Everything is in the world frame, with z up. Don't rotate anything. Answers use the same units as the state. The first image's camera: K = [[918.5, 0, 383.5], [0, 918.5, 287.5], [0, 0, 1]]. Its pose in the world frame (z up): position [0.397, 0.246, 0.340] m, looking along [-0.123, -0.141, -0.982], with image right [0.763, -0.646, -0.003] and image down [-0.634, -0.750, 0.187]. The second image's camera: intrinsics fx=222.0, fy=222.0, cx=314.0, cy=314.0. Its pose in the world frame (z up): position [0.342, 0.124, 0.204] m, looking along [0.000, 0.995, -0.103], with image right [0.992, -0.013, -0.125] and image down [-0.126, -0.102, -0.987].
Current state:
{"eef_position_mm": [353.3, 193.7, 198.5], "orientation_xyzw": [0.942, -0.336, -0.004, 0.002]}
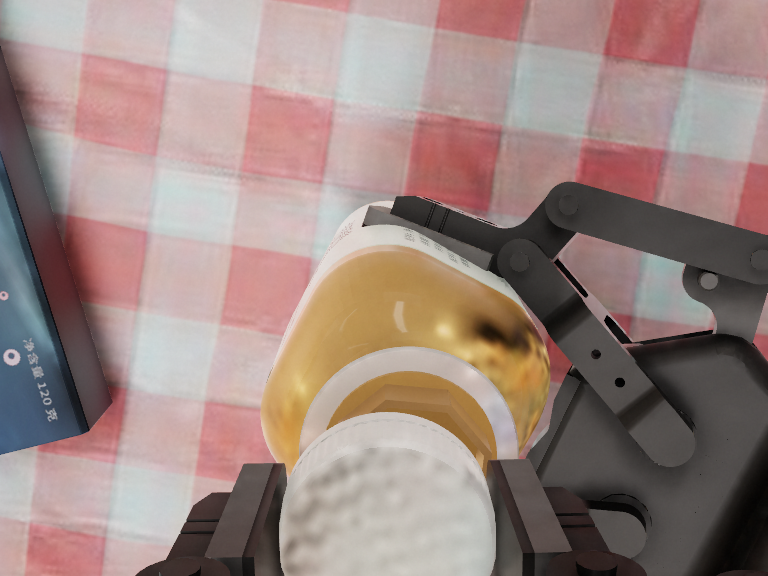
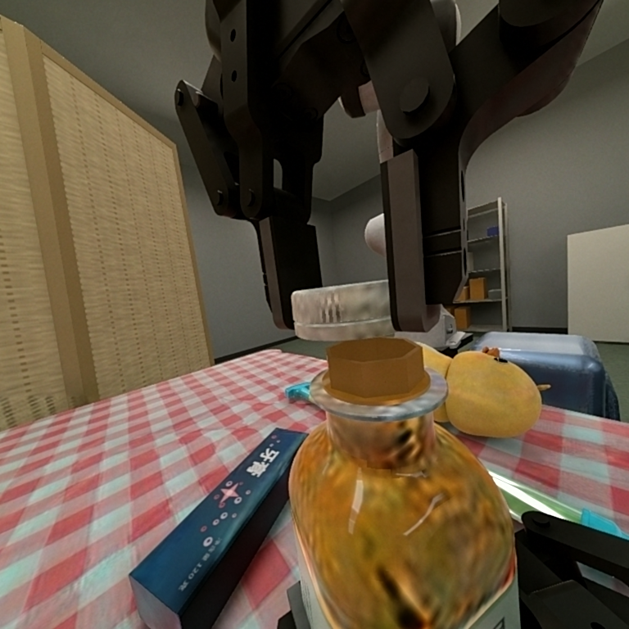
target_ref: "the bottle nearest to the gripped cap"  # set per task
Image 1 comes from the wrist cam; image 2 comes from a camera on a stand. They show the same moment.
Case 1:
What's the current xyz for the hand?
[353.3, 193.7, 198.5]
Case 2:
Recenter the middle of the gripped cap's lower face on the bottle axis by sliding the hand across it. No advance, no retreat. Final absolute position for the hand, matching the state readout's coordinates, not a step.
[358.4, 193.3, 198.5]
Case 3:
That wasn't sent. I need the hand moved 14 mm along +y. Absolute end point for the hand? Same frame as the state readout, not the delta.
[353.3, 207.7, 198.5]
